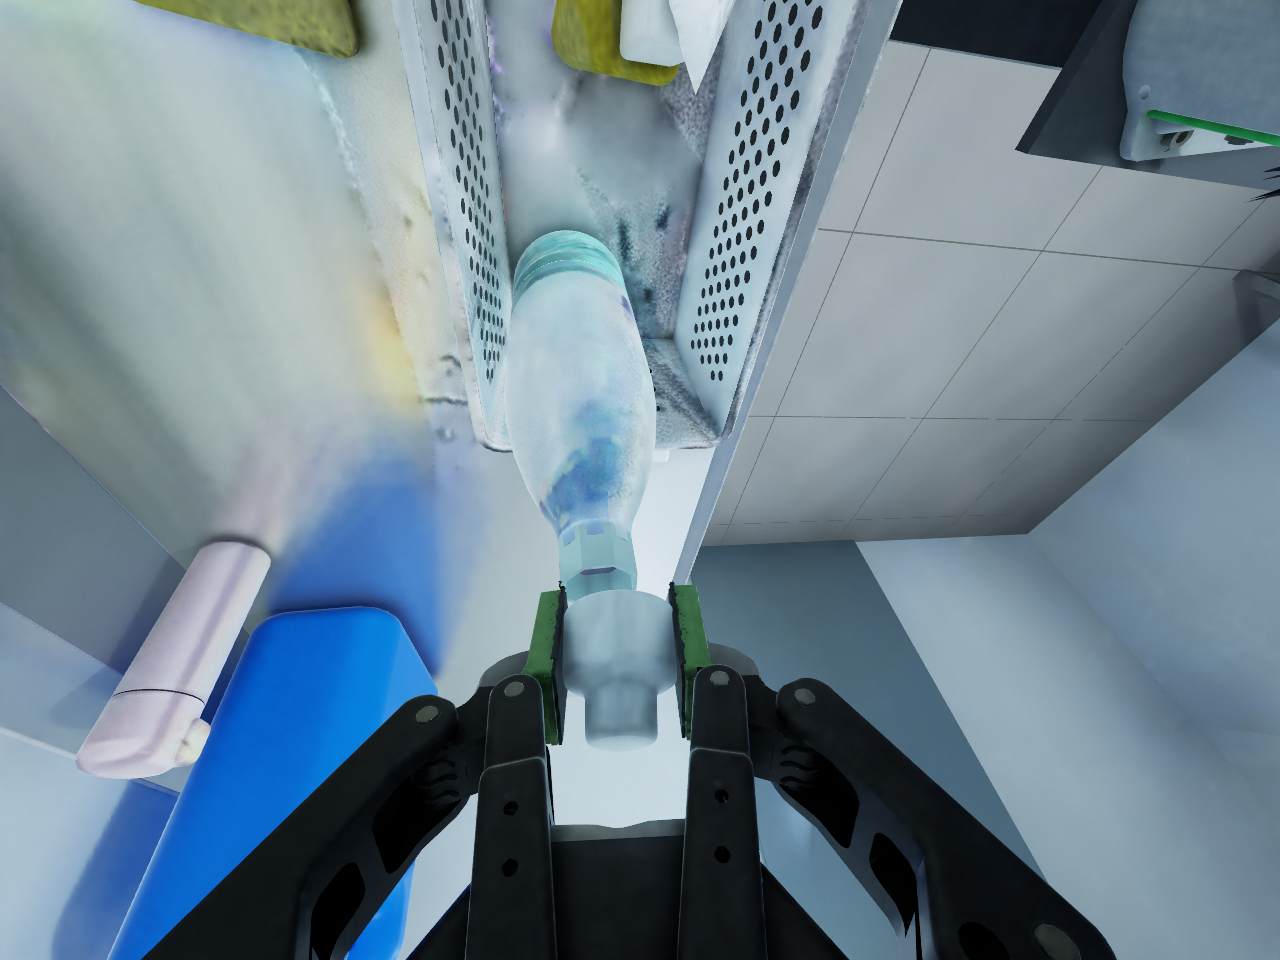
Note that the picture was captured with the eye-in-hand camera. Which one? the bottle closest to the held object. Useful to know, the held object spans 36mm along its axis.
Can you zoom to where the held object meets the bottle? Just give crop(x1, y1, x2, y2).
crop(450, 440, 820, 810)
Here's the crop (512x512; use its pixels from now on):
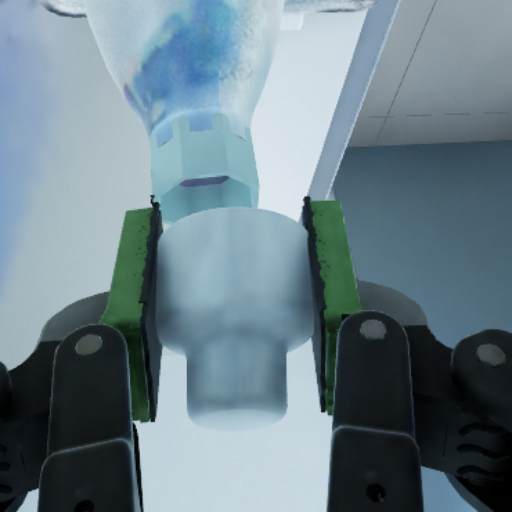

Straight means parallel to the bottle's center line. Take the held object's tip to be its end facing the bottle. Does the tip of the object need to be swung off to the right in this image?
No.

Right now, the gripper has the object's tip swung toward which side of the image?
Right
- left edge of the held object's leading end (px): (157, 245)
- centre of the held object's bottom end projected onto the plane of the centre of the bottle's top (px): (225, 172)
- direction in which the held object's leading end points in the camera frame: [-0.04, -0.74, 0.67]

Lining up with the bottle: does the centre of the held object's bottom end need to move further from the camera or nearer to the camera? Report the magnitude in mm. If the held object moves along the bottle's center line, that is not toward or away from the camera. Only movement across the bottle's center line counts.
13 mm further
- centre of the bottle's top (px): (206, 203)
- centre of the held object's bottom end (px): (234, 242)
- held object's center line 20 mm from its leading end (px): (236, 333)
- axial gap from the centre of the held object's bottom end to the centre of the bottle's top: 19 mm
